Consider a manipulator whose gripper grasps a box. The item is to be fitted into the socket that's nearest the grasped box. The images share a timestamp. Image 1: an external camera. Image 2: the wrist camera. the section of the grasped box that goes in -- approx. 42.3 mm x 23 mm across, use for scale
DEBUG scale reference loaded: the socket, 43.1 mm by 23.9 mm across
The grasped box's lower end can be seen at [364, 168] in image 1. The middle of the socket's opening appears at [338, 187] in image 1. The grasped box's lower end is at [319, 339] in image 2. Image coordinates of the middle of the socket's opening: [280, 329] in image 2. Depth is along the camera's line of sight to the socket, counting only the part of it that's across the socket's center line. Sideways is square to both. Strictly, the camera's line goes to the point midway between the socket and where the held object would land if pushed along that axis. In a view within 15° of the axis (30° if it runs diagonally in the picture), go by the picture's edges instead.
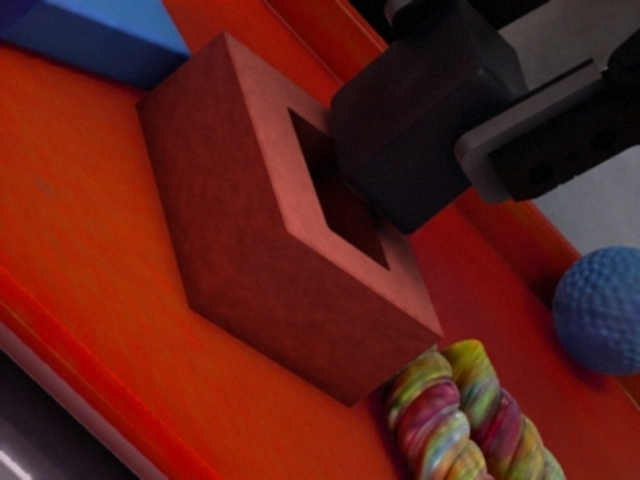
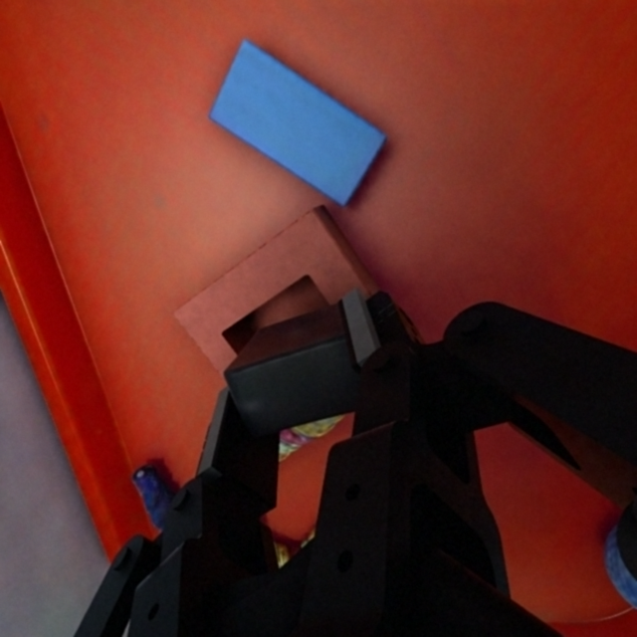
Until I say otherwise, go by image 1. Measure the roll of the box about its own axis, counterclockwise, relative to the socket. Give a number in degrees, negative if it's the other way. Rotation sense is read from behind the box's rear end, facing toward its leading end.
-15
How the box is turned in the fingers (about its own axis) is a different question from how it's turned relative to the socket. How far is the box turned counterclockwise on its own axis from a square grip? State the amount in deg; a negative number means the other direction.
-19
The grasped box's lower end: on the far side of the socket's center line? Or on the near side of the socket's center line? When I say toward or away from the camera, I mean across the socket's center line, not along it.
far side
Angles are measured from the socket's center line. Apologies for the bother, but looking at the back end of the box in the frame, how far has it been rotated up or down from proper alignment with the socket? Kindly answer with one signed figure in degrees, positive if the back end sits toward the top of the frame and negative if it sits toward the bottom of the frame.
+2°
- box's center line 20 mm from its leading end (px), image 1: [426, 117]
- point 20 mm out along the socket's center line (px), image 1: [402, 137]
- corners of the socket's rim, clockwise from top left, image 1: [285, 105], [348, 151], [392, 273], [328, 228]
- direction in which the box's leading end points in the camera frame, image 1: [-0.73, 0.61, 0.33]
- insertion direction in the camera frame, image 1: [-0.74, 0.58, 0.33]
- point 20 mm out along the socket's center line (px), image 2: [267, 348]
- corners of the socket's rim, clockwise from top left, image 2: [220, 333], [307, 273], [344, 325], [256, 380]
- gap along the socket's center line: 3.1 mm
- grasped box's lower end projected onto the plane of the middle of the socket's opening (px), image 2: [320, 336]
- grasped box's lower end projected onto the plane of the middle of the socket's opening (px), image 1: [355, 176]
